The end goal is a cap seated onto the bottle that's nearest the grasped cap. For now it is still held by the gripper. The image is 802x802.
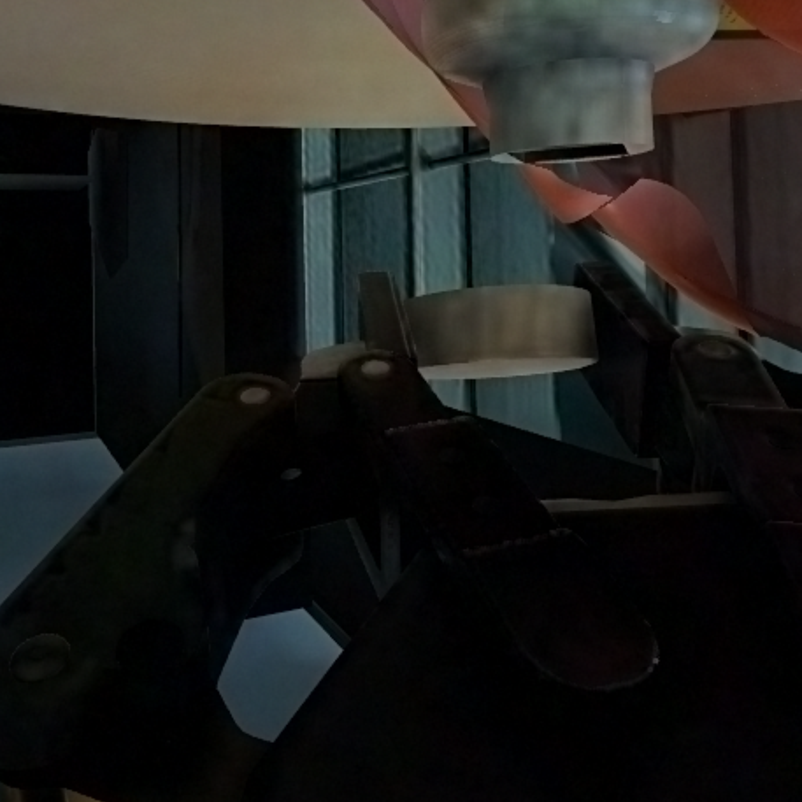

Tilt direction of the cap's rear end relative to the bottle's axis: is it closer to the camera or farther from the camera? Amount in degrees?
12° closer
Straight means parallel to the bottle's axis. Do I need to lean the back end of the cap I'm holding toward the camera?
No.
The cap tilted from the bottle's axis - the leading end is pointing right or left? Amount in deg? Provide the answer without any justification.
4° left
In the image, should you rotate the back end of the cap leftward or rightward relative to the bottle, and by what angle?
Leftward, 4°
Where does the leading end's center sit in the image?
(486, 304)
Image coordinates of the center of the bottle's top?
(569, 154)
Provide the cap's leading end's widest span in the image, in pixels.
204
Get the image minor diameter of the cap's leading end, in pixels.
32
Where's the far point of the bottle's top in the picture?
(566, 162)
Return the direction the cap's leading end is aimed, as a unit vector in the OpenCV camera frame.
[-0.05, -0.96, 0.27]
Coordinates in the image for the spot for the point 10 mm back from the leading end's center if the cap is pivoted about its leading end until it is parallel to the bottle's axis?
(489, 355)
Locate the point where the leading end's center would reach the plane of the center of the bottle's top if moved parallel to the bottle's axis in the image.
(480, 158)
